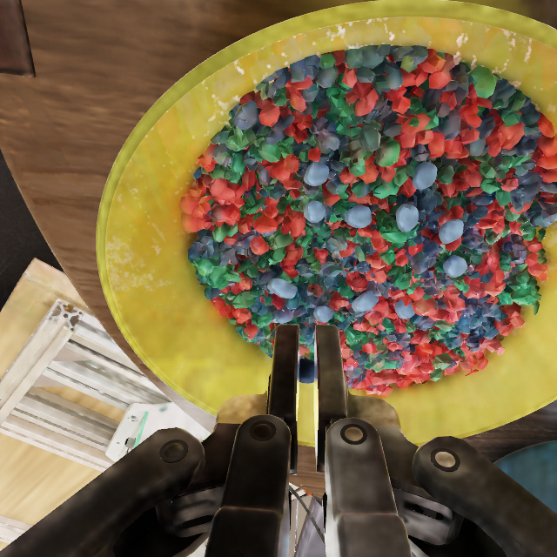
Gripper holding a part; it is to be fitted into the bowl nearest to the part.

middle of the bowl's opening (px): [368, 306]
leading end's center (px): [306, 364]
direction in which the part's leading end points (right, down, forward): [0.06, -0.66, 0.75]
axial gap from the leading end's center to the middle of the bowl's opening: 17.3 mm
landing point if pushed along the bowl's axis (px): [307, 324]
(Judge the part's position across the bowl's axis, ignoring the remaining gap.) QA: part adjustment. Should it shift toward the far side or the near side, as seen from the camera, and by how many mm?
Near side, 7.7 mm
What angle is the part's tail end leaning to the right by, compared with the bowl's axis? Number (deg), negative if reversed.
0
